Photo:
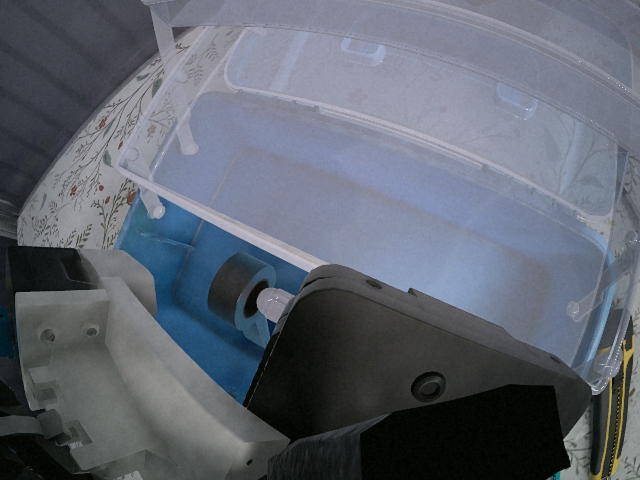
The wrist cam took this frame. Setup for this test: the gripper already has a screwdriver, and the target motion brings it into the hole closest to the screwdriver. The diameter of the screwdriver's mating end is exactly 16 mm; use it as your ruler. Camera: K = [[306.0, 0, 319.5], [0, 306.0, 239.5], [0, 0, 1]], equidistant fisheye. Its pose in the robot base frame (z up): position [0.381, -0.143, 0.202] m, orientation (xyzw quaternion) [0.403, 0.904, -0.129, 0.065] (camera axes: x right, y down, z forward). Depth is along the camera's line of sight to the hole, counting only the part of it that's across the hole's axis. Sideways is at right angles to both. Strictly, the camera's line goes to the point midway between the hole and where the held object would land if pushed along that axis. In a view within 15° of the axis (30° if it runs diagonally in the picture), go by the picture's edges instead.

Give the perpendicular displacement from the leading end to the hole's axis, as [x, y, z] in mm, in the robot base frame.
[2.5, 0.8, -3.1]

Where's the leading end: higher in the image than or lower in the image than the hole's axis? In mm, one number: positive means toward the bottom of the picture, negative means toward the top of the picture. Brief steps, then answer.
Leading end at (258, 295), hole at (256, 298)
Gap along the axis ≈ 1.7 mm
Pushed straight in, it lands at (256, 294)
Its miss has a component of 3.8 px toward the top of the picture
Scale that way ≈ 1.95 px/mm
Offset = 3.8 / 1.95 = 1.9 mm
Final answer: -1.9

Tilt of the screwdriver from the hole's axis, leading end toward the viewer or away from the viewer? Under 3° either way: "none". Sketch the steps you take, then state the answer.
Leading end at (258, 295)
10 mm back along its center line: (276, 304)
If it were straight, that would be at (275, 304)
The difference has a component of 1.1 px away from the viewer
At about 0.64 px/mm, that's 1.1 / 0.64 = 1.7 mm
Its rear end leans asin(1.7 / 10) = 10° that way, so its leading end points toward the viewer
Final answer: toward

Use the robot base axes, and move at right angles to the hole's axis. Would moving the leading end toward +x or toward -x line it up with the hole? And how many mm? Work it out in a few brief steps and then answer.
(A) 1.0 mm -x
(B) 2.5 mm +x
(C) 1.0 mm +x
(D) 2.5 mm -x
Move toward the bottom of the picture ≈ 2.0 mm, along [0.93, 0.30, 0.19]
Move away from the viewer ≈ 3.5 mm, along [0.18, 0.06, -0.98]
x: 2.0 × 0.93 + 3.5 × 0.18 = 2.5 mm
Final answer: B

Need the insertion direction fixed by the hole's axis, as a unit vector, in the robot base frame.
[0.31, -0.95, 0.00]

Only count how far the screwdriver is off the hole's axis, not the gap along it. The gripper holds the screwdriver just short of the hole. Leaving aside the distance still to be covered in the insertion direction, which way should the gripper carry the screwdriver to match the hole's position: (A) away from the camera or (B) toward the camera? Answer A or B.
A

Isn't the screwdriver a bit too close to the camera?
Yes

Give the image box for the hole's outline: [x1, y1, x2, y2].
[244, 280, 267, 316]

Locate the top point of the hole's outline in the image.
(266, 281)
